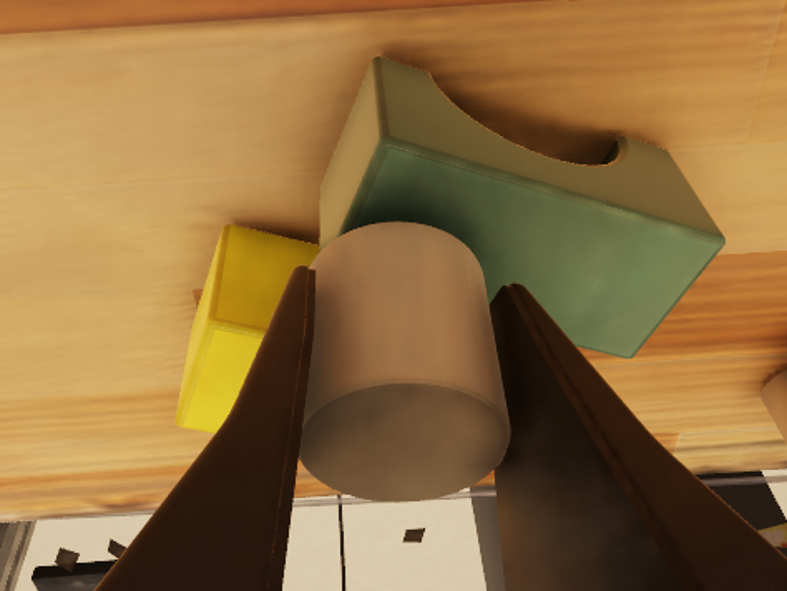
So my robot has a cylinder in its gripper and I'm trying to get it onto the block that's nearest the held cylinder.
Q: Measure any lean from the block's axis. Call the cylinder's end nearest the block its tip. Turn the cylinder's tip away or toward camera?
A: away

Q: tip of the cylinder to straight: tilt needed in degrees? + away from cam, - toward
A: +3°

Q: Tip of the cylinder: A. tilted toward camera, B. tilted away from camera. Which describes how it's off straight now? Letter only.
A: A

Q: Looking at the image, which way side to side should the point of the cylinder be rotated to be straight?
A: Left

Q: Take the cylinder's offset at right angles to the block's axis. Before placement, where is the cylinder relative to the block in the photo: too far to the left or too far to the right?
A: It's too far to the left.

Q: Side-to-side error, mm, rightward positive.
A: -21 mm

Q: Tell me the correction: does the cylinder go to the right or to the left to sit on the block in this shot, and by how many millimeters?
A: To the right, 21 millimeters
